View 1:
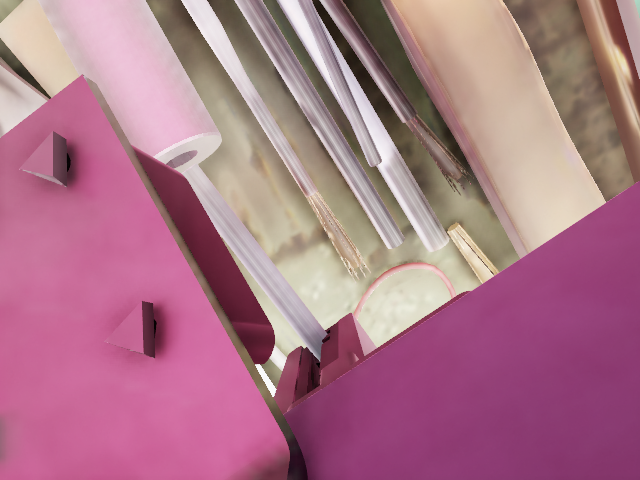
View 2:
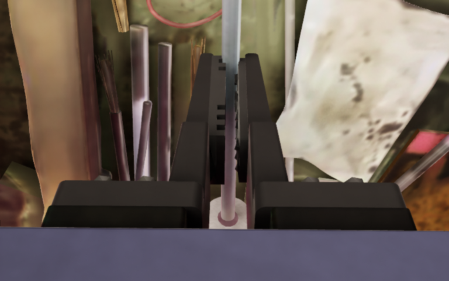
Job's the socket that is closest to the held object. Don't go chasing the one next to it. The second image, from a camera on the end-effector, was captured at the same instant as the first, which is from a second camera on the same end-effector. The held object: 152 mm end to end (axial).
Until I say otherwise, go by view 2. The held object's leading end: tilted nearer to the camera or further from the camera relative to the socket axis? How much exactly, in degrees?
Nearer, 18°
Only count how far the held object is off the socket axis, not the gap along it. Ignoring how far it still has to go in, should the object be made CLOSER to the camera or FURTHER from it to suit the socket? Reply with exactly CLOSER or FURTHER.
FURTHER
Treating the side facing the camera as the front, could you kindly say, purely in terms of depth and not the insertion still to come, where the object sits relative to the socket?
In front of it
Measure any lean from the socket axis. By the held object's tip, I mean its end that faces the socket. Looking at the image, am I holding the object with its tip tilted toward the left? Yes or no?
No
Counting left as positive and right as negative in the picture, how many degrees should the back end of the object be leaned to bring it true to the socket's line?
-7°
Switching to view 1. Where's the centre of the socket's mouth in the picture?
(180, 160)
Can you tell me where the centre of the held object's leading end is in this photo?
(186, 170)
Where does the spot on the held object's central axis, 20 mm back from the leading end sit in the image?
(250, 252)
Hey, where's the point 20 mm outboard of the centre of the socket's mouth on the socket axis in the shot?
(231, 251)
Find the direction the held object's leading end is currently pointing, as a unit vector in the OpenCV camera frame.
[-0.58, -0.78, -0.26]
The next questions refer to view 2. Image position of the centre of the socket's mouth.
(227, 217)
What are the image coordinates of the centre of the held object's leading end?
(227, 216)
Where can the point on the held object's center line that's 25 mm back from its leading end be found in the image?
(228, 156)
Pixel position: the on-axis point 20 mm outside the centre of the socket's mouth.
(233, 186)
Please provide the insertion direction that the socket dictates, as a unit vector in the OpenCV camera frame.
[-0.08, 0.62, 0.78]
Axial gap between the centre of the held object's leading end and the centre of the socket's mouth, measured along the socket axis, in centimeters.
0.3 cm
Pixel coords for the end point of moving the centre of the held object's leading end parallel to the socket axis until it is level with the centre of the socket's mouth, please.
(227, 219)
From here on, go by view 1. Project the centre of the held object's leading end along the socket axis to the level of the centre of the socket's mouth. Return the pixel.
(179, 159)
